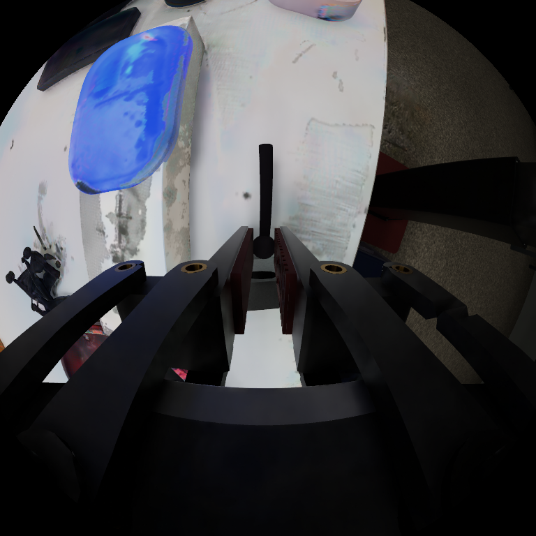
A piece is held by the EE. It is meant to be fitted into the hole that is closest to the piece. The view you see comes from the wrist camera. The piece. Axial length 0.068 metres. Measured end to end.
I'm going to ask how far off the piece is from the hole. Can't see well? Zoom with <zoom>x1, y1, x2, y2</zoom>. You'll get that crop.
<zoom>190, 160, 340, 310</zoom>
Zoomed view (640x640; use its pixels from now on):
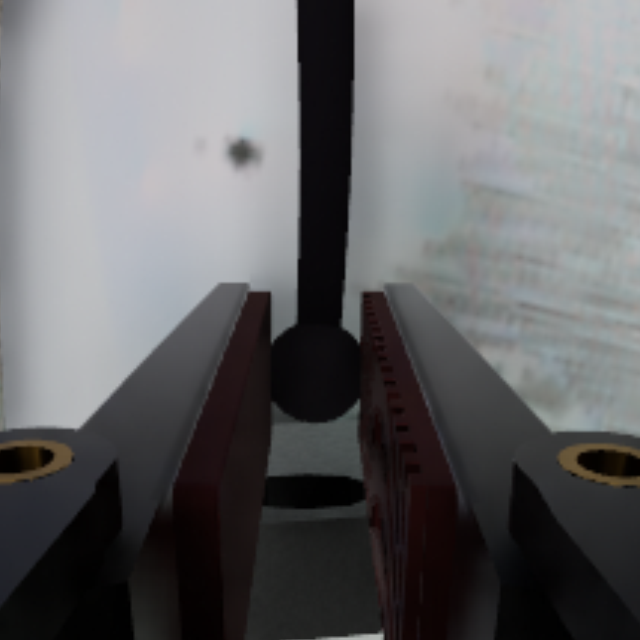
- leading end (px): [315, 423]
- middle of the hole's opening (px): [306, 490]
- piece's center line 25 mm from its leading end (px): [316, 244]
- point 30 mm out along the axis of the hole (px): [302, 278]
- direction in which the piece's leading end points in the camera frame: [-0.01, 0.95, 0.31]
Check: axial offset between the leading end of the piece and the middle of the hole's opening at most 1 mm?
no
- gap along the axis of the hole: 9.5 mm
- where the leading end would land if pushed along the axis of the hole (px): [316, 487]
